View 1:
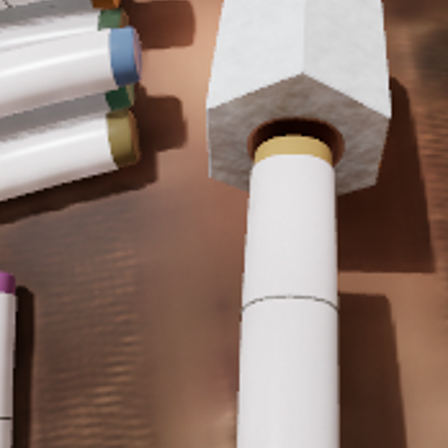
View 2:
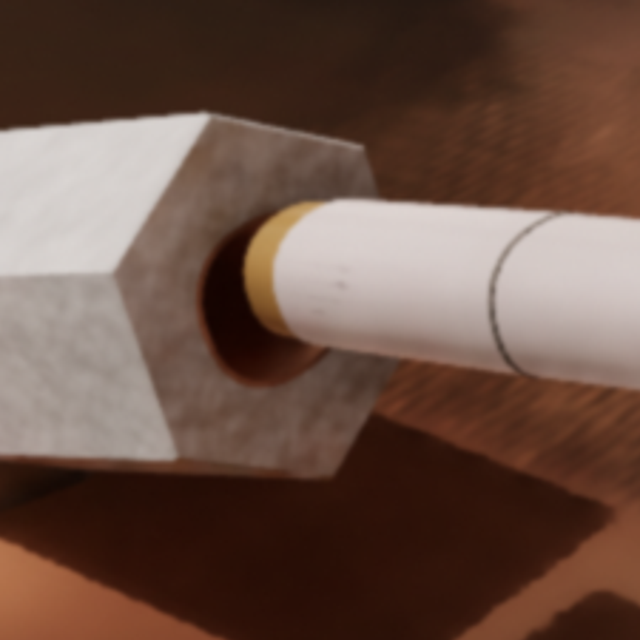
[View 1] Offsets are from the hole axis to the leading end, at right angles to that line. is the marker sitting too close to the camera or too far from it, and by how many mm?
too close to the camera, 4 mm
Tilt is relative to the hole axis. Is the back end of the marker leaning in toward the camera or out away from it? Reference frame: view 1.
away
